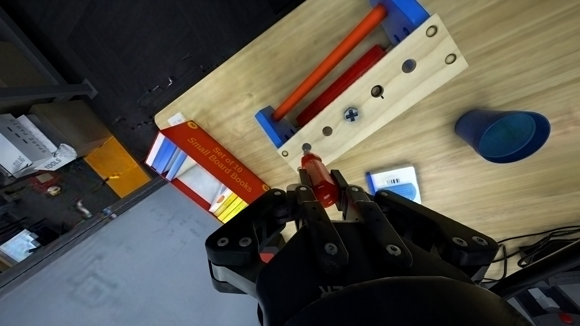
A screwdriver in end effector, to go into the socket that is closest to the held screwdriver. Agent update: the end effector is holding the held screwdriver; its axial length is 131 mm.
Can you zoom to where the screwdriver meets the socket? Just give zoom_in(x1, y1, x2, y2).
zoom_in(260, 100, 360, 200)
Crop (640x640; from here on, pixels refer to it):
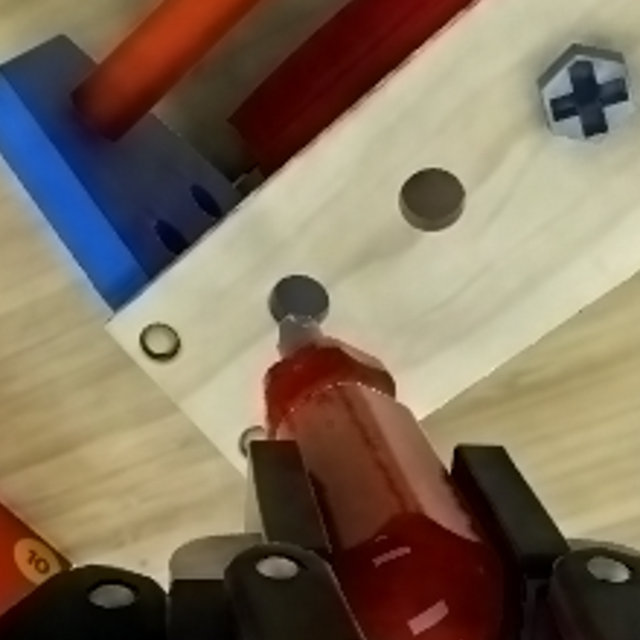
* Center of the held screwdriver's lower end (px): (292, 322)
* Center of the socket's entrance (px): (298, 303)
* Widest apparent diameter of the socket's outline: 60 px
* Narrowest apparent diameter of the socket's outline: 55 px
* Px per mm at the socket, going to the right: 4.1
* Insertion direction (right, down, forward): [0.21, -0.44, 0.87]
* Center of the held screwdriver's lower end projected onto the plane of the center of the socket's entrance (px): (302, 294)
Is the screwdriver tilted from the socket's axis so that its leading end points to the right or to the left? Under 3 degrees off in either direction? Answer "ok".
Left
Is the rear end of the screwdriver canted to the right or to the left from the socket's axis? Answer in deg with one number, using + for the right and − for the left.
12
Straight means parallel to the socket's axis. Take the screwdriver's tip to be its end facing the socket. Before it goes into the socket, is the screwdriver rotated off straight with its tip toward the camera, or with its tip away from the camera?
It's rotated with its tip away from the camera.
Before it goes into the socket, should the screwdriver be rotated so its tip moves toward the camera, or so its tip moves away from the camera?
It should be rotated so its tip moves toward the camera.
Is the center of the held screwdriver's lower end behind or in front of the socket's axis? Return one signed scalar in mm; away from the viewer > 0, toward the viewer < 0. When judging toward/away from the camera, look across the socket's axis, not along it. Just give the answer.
-2.6
